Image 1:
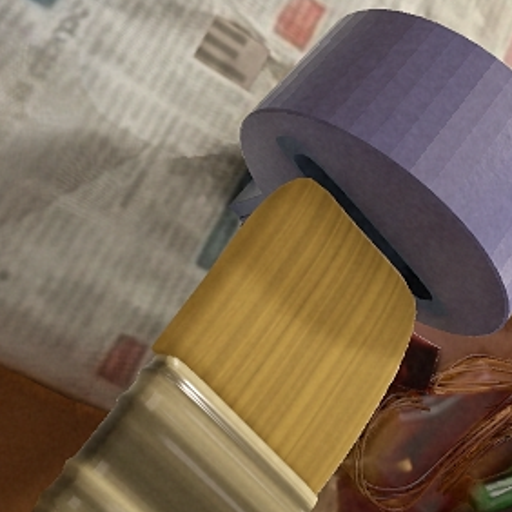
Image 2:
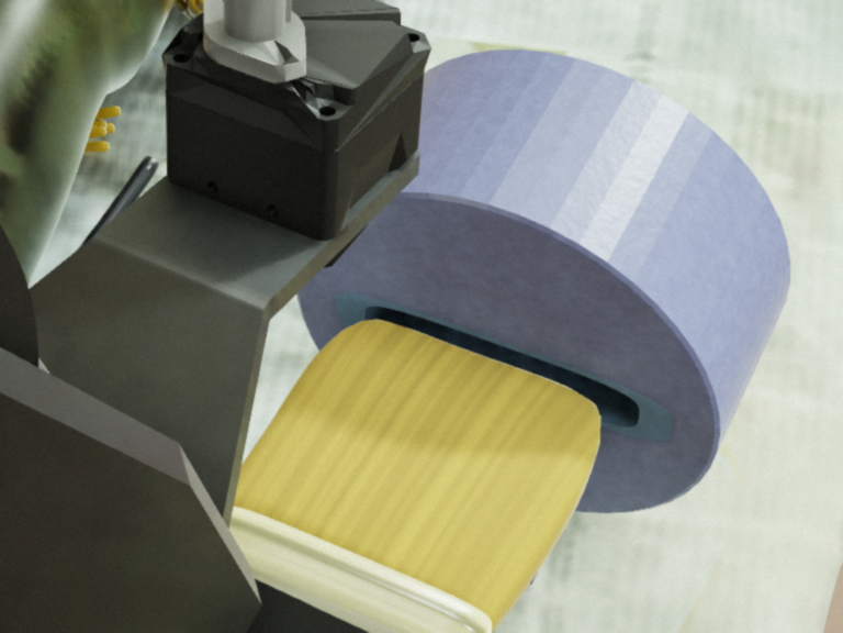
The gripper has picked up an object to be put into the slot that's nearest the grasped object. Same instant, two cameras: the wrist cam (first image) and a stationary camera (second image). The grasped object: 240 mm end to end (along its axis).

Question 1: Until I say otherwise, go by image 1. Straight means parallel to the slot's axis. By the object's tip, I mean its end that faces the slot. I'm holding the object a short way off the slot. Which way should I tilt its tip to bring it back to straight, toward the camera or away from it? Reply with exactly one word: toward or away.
toward
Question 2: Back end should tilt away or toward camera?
away
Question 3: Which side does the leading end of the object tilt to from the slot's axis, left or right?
left
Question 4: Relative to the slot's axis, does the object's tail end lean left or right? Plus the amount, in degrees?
right, 2°
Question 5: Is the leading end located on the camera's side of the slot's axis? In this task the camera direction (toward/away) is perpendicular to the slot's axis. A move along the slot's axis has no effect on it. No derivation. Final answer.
yes
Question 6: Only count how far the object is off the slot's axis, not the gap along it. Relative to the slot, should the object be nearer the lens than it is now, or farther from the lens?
Farther
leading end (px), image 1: [365, 235]
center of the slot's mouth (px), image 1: [364, 229]
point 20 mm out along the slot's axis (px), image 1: [322, 284]
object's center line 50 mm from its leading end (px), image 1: [259, 388]
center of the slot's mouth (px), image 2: [498, 365]
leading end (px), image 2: [487, 359]
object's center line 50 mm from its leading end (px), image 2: [372, 533]
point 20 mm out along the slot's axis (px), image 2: [457, 439]
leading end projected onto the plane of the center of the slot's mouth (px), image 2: [494, 347]
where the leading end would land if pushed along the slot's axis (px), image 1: [372, 227]
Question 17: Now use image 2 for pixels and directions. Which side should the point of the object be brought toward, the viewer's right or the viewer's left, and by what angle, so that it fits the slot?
The viewer's left, 3°
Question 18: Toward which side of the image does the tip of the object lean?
Right
